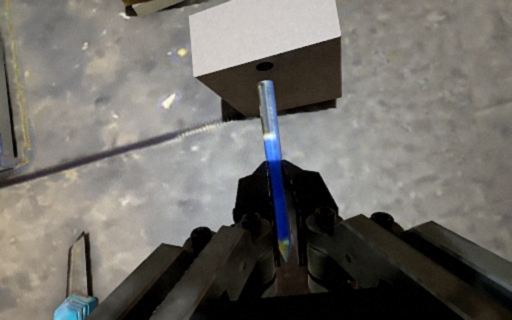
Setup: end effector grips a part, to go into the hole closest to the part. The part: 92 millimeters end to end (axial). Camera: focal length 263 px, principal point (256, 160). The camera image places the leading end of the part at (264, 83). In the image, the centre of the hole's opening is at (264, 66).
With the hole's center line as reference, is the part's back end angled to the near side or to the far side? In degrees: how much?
Far side, 9°
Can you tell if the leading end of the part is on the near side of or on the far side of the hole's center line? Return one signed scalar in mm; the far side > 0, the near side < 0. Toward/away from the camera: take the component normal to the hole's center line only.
4
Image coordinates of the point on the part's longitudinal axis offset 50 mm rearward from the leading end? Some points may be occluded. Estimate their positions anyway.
(276, 180)
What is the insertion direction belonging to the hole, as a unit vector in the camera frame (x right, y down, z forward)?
[-0.11, -0.98, 0.15]
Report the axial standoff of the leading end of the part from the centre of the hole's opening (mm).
7 mm
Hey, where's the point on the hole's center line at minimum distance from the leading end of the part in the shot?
(266, 79)
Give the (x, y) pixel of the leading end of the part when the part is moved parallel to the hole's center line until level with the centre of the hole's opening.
(263, 70)
